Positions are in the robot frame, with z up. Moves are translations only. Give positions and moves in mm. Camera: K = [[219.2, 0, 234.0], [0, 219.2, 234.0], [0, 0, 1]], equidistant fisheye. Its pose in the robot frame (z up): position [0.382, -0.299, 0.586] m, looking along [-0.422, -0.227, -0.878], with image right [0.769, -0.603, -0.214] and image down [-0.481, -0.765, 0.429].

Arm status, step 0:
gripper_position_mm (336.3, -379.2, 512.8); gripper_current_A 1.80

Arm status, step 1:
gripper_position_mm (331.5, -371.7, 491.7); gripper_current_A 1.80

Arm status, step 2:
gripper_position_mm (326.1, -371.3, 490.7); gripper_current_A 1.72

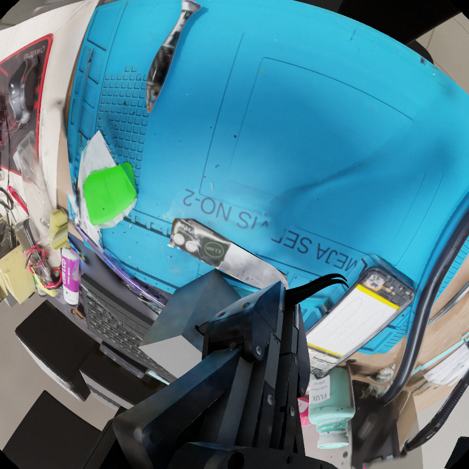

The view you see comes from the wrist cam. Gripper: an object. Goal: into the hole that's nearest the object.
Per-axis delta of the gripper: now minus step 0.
(-10.2, 7.9, -22.1)

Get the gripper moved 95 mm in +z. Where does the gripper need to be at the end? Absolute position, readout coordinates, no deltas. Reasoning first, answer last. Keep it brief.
Now at (326.1, -371.3, 490.7)
Move by (0.0, 0.0, 95.0)
x: 326.1 + 0.0 = 326.1
y: -371.3 + 0.0 = -371.3
z: 490.7 + 95.0 = 585.7
So: (326.1, -371.3, 585.7)

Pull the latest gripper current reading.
1.72 A

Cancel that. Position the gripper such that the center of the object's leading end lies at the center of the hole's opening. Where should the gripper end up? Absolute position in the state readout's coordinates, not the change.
(323.8, -372.5, 489.5)
